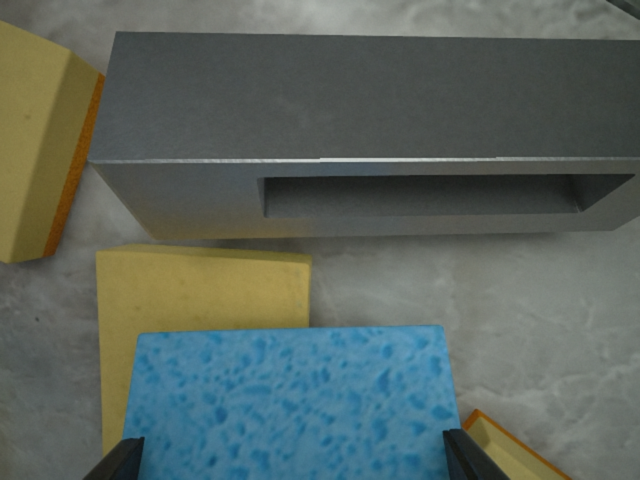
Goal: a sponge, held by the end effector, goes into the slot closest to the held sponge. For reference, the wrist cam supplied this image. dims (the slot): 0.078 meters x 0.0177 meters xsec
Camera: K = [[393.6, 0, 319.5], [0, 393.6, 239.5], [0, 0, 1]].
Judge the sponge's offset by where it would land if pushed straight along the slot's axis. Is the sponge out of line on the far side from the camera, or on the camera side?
On the far side from the camera, 26.0 mm.
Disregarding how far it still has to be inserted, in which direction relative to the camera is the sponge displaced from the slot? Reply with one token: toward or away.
away
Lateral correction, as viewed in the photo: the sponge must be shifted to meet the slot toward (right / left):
Right
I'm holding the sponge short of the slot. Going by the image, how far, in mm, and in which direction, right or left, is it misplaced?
37.4 mm, left
